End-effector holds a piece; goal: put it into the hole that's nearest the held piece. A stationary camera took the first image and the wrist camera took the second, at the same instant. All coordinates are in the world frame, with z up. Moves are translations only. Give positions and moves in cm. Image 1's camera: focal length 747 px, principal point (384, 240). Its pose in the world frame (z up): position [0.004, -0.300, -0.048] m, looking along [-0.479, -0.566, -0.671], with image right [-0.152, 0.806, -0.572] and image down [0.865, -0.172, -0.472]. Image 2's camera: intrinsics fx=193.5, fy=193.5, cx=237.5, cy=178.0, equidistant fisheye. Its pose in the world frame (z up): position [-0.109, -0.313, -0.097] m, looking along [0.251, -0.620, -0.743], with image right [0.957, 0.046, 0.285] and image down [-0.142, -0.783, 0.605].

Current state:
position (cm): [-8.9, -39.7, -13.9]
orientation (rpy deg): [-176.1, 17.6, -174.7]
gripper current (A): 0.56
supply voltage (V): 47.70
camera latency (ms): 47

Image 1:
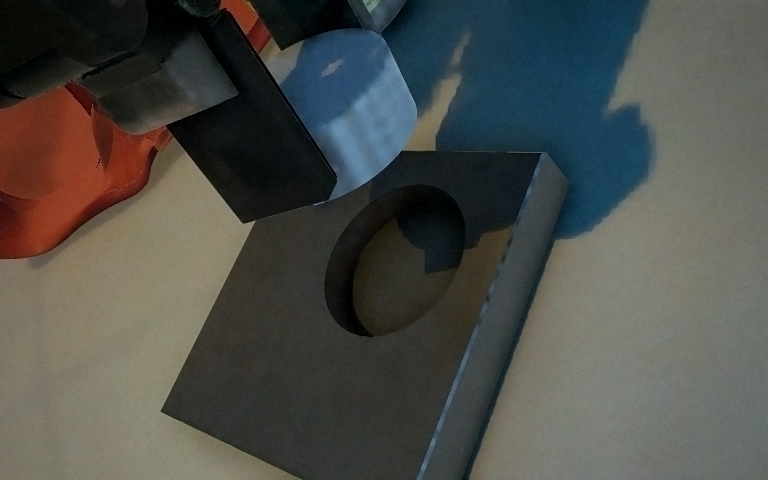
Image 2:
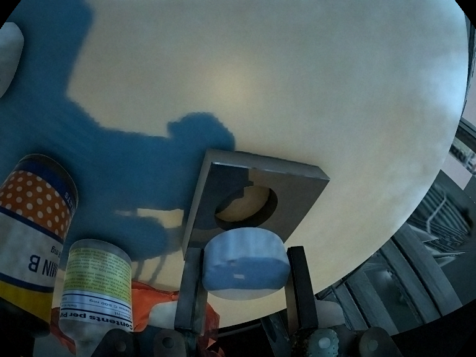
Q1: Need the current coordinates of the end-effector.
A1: [-8.9, -39.7, -13.9]
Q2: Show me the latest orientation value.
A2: [-176.1, 17.6, -174.7]
